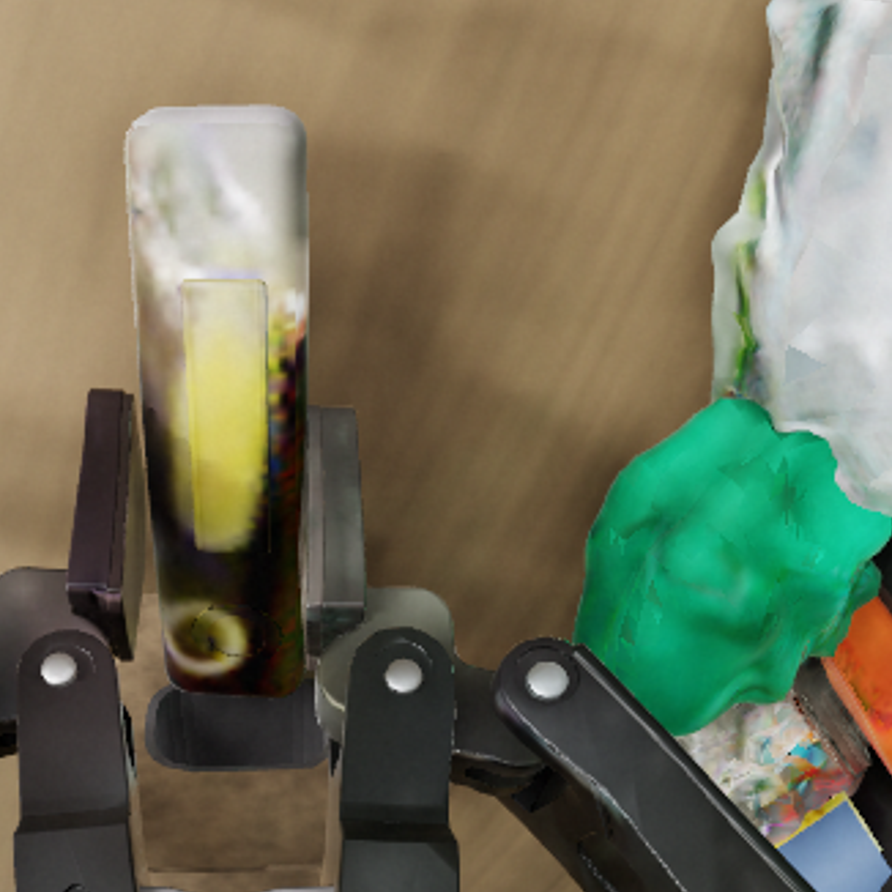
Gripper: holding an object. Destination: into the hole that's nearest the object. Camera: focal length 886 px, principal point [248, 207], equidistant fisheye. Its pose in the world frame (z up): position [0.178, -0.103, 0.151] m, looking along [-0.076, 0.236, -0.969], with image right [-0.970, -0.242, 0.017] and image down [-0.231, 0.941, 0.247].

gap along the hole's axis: 2.3 mm
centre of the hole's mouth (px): [241, 723]
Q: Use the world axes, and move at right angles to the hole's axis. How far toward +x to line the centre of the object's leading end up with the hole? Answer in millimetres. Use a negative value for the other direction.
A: -0.6
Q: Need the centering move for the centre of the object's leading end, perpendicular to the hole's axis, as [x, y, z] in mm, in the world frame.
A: [-0.6, -0.2, 9.2]
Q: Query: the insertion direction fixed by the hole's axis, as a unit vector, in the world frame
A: [-0.28, 0.96, 0.00]
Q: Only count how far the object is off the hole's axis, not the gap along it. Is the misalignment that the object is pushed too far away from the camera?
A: Yes
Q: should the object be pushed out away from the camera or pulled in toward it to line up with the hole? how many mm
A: pulled in toward the camera, 9.2 mm
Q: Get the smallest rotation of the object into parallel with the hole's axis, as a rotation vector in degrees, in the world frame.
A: [-1, 0, 1]
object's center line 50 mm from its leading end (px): [227, 450]
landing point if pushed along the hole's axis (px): [237, 688]
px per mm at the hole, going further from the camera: 4.0
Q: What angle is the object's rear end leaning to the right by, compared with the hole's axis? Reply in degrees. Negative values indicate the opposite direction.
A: 1
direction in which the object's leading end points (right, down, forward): [0.02, 0.97, 0.23]
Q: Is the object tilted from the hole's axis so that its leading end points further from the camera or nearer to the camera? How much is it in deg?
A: nearer, 1 degree
